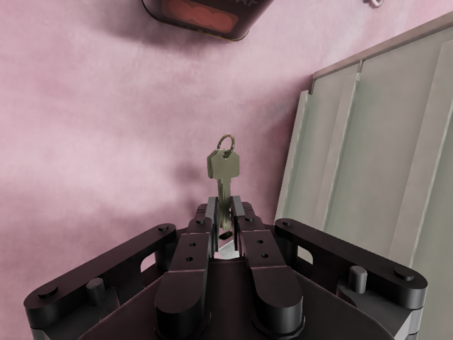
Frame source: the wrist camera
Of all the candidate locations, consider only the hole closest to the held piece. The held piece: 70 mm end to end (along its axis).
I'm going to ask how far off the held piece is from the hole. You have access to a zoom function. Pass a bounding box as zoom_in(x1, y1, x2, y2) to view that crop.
zoom_in(180, 170, 280, 270)
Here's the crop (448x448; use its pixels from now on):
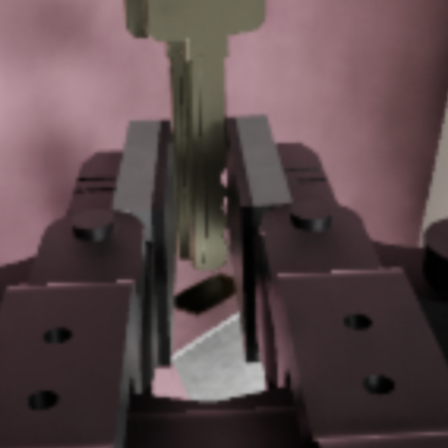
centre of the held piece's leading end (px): (201, 264)
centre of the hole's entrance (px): (206, 293)
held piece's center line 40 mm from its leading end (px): (194, 33)
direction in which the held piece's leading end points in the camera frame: [0.02, 0.97, 0.23]
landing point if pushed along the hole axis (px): (210, 286)
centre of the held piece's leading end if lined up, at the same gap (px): (196, 271)
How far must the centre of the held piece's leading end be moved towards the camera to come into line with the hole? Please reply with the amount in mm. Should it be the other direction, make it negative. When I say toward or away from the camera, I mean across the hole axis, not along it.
+1.5
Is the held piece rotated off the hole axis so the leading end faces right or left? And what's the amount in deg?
left, 19.7°
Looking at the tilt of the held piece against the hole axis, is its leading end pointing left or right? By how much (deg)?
left, 19.7°
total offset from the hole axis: 1.9 mm
